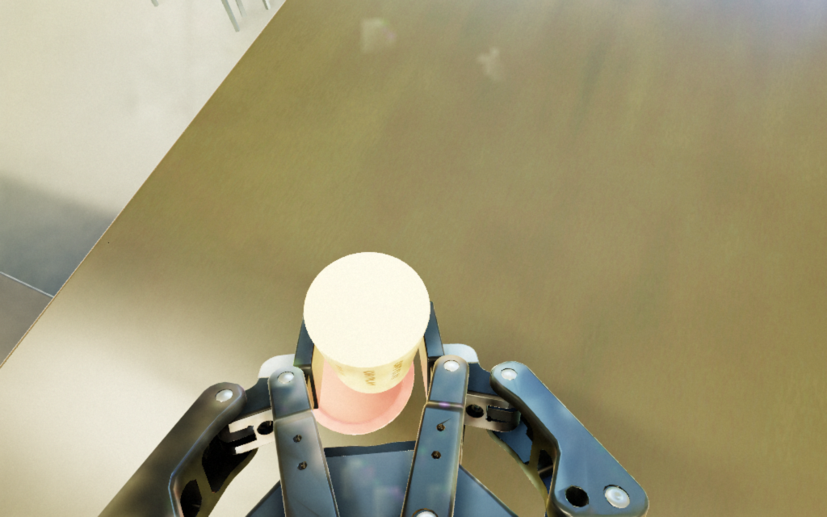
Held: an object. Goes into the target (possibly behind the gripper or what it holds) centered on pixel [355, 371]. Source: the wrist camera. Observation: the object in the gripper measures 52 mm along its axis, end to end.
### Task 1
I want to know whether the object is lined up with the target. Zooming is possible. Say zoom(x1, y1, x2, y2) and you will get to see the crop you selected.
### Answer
zoom(280, 210, 540, 470)
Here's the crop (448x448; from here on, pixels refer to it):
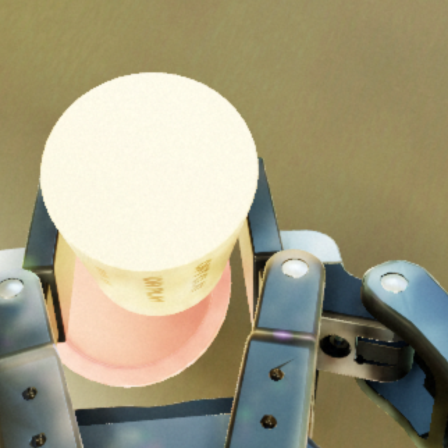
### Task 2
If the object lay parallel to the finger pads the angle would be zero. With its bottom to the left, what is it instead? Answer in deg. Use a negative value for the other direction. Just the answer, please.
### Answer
0
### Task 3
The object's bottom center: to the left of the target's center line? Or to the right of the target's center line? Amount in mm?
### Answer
7.9 mm right
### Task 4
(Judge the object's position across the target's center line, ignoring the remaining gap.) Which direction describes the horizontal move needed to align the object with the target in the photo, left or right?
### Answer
Left
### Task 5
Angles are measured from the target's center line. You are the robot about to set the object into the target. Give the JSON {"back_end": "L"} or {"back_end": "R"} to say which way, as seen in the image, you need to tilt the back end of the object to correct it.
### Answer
{"back_end": "L"}
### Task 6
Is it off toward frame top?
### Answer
Yes
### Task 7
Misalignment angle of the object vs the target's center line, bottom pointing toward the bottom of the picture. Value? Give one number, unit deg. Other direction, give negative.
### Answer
7
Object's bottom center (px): (158, 246)
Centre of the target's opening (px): (129, 278)
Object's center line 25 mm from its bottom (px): (155, 211)
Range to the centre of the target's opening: 22.2 cm
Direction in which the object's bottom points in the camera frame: [-0.04, 0.51, 0.86]
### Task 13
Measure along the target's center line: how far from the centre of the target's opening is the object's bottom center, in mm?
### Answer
Can't tell exactly when looking along the axis: roughly 0 to 10 mm. A side view would help.
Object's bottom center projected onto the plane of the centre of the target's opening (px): (160, 248)
